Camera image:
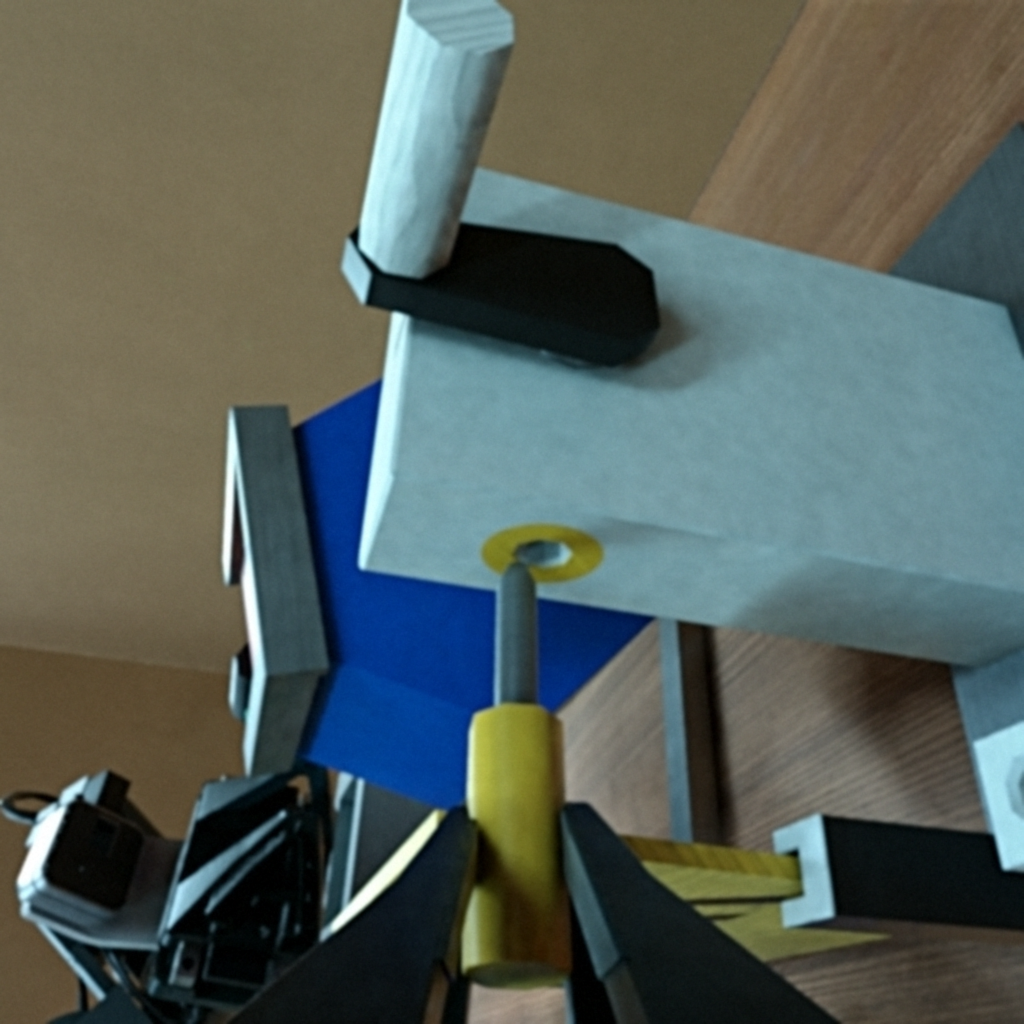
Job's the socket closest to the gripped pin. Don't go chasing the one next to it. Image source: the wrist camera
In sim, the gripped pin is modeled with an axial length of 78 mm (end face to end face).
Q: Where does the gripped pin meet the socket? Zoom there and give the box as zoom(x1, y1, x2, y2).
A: zoom(410, 470, 670, 730)
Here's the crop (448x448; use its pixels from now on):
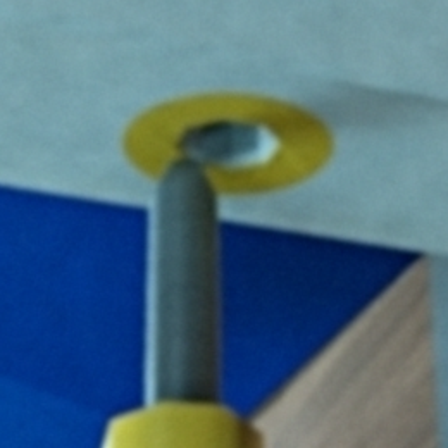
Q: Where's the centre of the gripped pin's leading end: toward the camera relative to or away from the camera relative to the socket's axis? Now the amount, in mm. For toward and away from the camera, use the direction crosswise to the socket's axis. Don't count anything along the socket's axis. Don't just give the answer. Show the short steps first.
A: Leading end at (184, 166), socket at (227, 146)
Gap along the axis ≈ 3.8 mm
Pushed straight in, it lands at (185, 138)
Its miss has a component of 7.1 px toward the camera
Scale that way ≈ 4.04 px/mm
Offset = 7.1 / 4.04 = 1.8 mm
Answer: Toward, 1.8 mm
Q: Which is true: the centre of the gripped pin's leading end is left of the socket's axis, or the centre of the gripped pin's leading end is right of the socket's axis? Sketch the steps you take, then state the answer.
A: Leading end at (184, 166), socket at (227, 146)
Gap along the axis ≈ 3.8 mm
Pushed straight in, it lands at (185, 138)
Its miss has a component of 42.3 px left
Scale that way ≈ 8.21 px/mm
Offset = 42.3 / 8.21 = 5.2 mm
Answer: Left
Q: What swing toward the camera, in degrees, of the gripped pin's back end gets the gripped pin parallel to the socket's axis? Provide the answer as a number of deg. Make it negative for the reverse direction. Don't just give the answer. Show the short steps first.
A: Leading end at (184, 166)
30 mm back along its center line: (183, 387)
If it were straight, that would be at (177, 406)
The difference has a component of 15.3 px toward the camera
At about 3.26 px/mm, that's 15.3 / 3.26 = 4.7 mm
Its back end leans asin(4.7 / 30) = 9° that way, so its leading end points away from the camera
Answer: -9
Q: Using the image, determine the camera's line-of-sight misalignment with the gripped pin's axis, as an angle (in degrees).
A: 52°
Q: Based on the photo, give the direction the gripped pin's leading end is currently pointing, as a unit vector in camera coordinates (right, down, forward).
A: [0.01, -0.75, 0.66]
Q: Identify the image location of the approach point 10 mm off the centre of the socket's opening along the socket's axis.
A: (226, 220)
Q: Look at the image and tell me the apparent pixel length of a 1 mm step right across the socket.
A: 8.2
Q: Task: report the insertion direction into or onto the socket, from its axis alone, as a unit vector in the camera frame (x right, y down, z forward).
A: [0.03, -0.85, 0.53]
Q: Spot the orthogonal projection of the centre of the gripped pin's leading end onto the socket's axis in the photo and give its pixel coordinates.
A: (227, 174)
